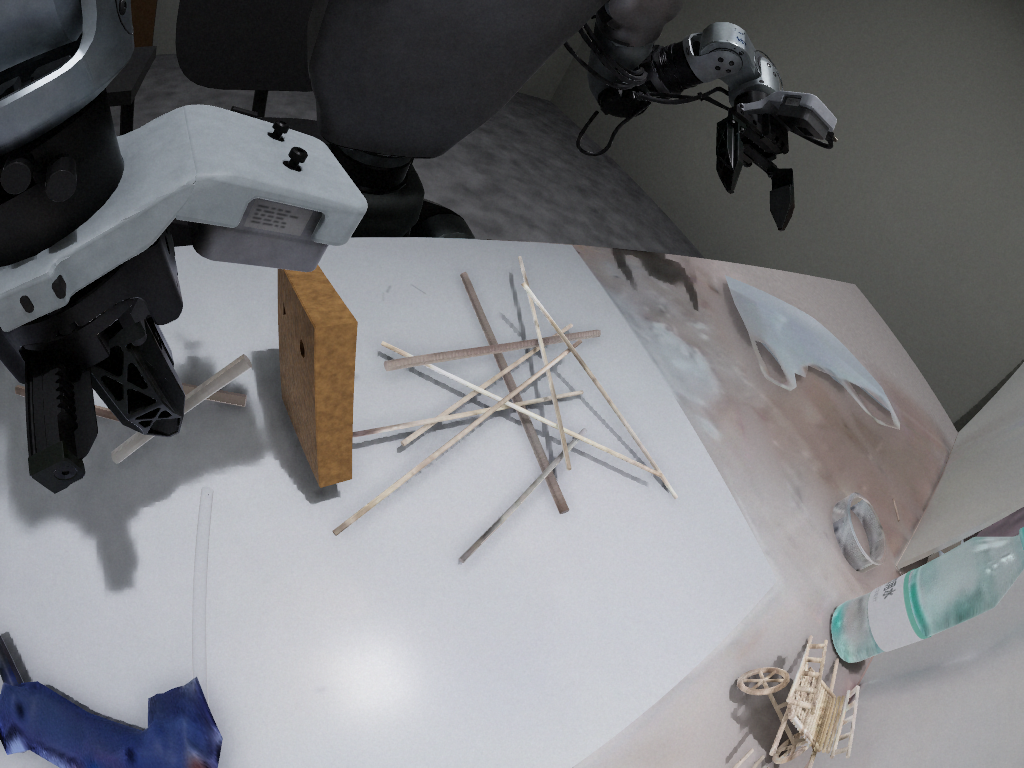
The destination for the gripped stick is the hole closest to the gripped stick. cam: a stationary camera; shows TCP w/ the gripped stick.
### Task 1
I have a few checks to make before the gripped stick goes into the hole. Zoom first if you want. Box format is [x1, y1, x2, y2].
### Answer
[150, 260, 320, 430]
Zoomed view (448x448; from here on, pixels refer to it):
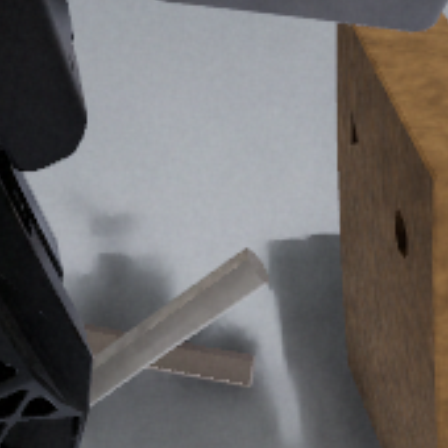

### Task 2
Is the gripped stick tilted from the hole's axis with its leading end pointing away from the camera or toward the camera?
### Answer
Toward

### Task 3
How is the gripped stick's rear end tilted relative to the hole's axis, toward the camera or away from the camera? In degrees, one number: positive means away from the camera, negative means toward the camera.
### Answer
20

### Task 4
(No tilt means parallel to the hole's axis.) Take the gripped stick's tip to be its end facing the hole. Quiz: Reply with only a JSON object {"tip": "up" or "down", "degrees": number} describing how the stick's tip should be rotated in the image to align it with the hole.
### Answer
{"tip": "down", "degrees": 22}

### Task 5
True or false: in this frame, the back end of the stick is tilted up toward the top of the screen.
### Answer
False

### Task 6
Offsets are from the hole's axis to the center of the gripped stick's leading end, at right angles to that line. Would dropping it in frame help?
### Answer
No

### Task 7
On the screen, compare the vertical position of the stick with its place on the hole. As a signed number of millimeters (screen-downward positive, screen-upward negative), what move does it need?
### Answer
-1 mm

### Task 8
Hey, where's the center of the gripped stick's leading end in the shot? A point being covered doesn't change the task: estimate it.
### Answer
(258, 266)

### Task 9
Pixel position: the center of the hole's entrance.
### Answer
(401, 234)

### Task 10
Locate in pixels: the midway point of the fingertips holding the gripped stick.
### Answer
(46, 430)

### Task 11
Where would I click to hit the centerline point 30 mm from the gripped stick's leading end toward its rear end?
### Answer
(113, 365)

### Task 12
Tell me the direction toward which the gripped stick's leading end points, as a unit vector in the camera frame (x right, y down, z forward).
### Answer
[0.83, -0.51, 0.21]

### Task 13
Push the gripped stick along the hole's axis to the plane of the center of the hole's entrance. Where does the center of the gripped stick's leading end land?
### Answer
(400, 241)
